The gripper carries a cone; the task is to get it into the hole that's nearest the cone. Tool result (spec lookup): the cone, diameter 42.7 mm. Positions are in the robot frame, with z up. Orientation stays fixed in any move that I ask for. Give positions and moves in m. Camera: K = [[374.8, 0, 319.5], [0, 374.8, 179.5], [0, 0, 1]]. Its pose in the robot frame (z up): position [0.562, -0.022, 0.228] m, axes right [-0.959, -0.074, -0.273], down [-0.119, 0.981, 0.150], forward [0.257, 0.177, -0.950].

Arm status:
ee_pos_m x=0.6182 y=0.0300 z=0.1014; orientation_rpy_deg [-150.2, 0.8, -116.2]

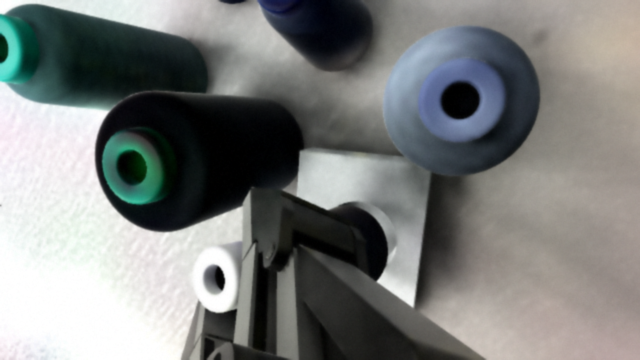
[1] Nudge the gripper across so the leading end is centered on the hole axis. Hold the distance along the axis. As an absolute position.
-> x=0.6183 y=0.0332 z=0.1014
